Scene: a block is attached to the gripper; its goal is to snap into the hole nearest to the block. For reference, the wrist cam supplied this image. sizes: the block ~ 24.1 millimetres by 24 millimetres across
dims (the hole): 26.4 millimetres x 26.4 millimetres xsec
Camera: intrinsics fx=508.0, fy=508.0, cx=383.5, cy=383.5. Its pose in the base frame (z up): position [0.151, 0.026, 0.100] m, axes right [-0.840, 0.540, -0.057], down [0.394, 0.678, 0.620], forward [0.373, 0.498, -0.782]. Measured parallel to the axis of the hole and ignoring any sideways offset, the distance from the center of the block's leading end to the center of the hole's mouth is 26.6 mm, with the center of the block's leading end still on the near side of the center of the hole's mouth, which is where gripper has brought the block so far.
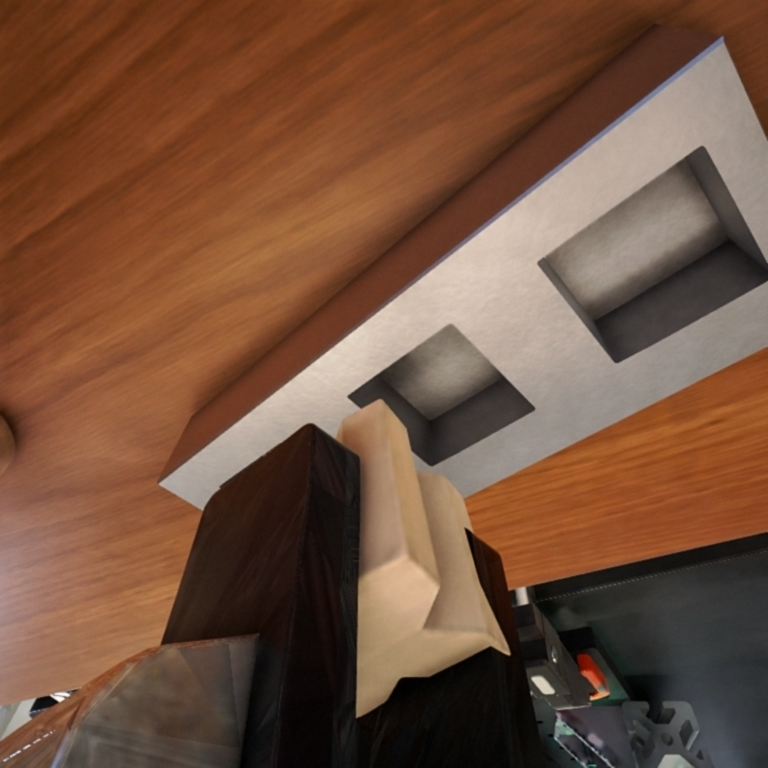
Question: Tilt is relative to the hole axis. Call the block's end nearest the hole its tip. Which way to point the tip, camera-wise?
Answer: Toward the camera.
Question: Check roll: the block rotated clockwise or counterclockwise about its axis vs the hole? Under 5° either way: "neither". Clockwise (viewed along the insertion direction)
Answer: clockwise
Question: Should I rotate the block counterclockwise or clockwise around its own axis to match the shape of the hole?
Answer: counterclockwise
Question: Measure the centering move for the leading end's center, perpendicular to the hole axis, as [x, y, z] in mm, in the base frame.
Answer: [-8.4, 12.1, 0.0]
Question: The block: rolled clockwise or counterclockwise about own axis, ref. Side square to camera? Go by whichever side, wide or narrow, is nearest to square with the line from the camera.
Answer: counterclockwise
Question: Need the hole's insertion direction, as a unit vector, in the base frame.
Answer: [0.00, 0.00, -1.00]
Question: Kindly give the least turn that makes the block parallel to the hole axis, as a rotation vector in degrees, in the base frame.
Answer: [1, 10, 0]
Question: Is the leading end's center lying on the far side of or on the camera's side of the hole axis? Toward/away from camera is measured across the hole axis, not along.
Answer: camera's side
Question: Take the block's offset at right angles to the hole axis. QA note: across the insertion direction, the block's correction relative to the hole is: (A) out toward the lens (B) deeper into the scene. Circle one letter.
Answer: B
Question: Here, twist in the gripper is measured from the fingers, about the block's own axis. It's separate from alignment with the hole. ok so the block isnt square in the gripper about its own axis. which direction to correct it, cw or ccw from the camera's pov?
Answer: ccw
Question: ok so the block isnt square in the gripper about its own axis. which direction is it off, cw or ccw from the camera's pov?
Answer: cw
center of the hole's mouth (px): (440, 402)
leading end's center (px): (357, 486)
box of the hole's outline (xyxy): [345, 320, 536, 467]
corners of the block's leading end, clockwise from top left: (239, 475), (383, 395), (463, 497), (336, 559)
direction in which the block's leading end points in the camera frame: [-0.10, -0.56, 0.82]
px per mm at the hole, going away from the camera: 3.9
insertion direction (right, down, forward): [0.06, -0.62, 0.78]
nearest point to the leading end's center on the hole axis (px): (446, 514)
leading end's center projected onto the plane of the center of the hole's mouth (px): (370, 377)
